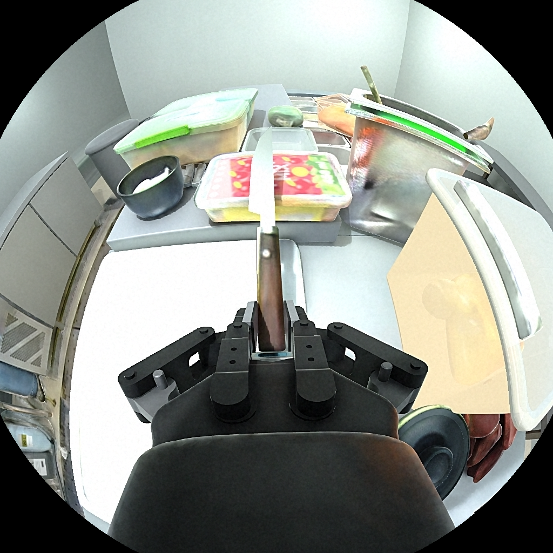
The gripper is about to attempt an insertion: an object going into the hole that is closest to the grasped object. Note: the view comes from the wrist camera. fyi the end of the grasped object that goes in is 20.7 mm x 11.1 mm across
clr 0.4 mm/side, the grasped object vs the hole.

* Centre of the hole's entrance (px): [272, 354]
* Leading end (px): [272, 350]
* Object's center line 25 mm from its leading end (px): [270, 318]
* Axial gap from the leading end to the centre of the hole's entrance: 1.4 mm
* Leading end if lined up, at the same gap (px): [272, 352]
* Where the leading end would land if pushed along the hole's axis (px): [272, 352]
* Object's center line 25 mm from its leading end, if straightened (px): [270, 318]
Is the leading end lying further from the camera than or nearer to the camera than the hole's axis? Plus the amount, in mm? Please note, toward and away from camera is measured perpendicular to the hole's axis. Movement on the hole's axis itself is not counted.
Hard to tell from this view: somewhere between 5.0 mm further and 19.0 mm further. A closer look or another angle would help.
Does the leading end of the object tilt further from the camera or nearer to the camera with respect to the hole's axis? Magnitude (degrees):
0°
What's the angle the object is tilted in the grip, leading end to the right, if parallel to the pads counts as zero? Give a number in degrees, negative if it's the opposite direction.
0
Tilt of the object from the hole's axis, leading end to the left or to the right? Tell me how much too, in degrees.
0°
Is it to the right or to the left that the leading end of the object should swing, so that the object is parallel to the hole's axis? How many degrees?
0°
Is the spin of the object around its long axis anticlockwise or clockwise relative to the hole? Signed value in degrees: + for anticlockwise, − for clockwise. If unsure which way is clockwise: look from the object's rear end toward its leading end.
0
